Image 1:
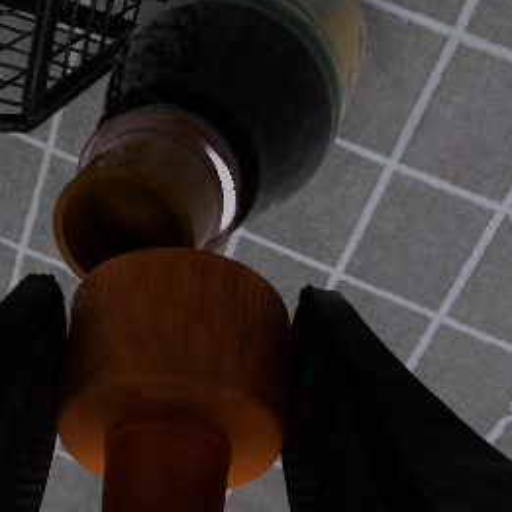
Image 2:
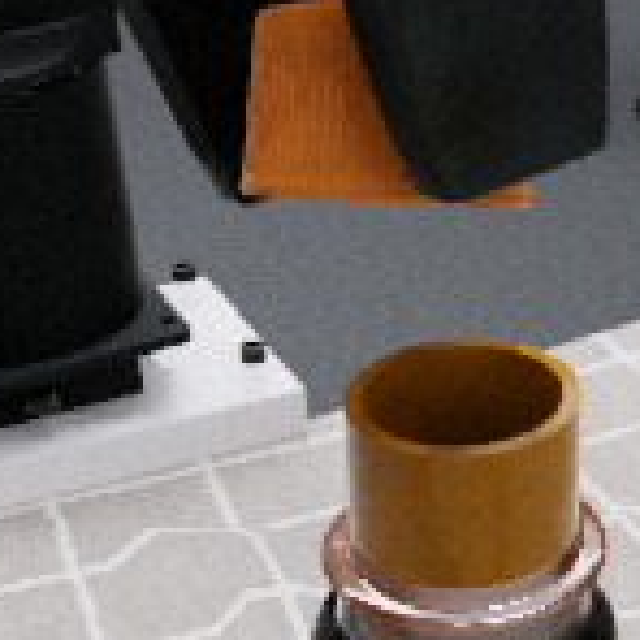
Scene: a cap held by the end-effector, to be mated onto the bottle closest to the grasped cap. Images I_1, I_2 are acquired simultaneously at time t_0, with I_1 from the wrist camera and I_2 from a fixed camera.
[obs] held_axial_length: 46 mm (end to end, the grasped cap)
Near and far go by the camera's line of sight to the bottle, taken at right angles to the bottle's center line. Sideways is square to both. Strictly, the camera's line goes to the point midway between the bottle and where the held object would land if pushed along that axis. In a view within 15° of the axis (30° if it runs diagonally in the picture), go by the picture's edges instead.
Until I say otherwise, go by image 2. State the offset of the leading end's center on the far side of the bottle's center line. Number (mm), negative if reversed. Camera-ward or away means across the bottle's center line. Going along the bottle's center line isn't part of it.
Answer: 13.4
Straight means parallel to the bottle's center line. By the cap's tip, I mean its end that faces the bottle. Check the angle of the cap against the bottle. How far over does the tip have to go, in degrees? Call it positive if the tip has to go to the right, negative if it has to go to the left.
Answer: +6.3°
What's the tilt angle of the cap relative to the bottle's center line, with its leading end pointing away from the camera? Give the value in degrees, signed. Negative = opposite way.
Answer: -20.2
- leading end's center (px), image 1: (179, 320)
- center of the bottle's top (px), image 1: (122, 236)
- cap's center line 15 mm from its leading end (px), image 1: (170, 410)
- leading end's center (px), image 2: (385, 199)
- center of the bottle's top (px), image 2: (462, 393)
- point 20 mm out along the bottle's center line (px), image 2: (455, 212)
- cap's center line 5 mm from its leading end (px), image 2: (387, 152)
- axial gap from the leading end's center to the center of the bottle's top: 16.7 mm
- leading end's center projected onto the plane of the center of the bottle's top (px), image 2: (394, 339)
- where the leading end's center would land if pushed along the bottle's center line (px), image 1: (208, 266)
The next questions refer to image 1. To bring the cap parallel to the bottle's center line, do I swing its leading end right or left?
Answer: right
